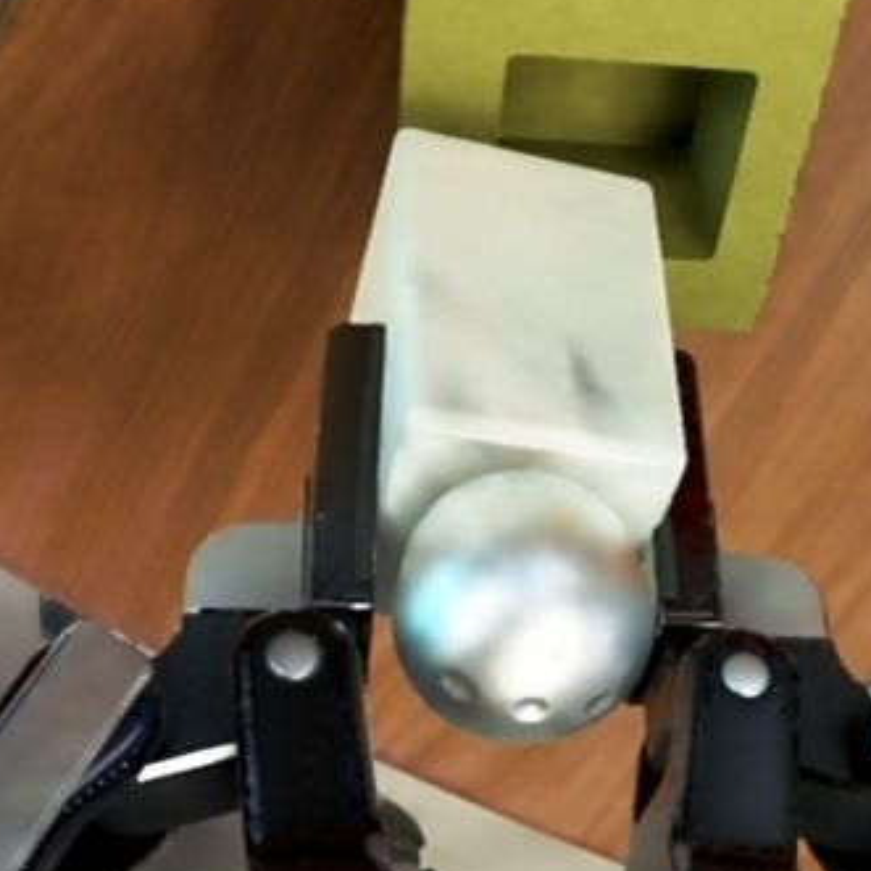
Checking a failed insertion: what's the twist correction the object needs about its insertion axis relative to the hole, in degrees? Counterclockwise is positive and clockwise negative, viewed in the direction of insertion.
11°
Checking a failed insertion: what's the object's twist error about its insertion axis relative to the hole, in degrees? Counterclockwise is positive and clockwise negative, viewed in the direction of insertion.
-11°
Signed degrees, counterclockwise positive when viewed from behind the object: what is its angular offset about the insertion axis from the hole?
-11
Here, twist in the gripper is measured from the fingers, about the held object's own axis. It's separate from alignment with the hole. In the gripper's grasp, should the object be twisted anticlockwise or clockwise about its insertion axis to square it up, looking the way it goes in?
Anticlockwise
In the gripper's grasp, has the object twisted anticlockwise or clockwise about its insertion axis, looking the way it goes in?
Clockwise
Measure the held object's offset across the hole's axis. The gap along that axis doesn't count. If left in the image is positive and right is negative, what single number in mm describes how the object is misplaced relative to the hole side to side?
+18.7 mm
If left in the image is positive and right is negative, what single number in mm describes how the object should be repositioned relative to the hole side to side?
-18.7 mm
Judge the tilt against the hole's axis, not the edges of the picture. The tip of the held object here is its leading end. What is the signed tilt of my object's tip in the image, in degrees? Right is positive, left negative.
-2°
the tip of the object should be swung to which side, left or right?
right
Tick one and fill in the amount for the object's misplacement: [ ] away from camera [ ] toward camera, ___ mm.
Away from camera, 1.7 mm
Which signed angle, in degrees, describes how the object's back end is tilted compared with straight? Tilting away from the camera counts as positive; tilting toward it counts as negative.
-11°
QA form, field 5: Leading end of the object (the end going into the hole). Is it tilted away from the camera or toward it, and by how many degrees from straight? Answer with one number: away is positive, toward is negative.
11°
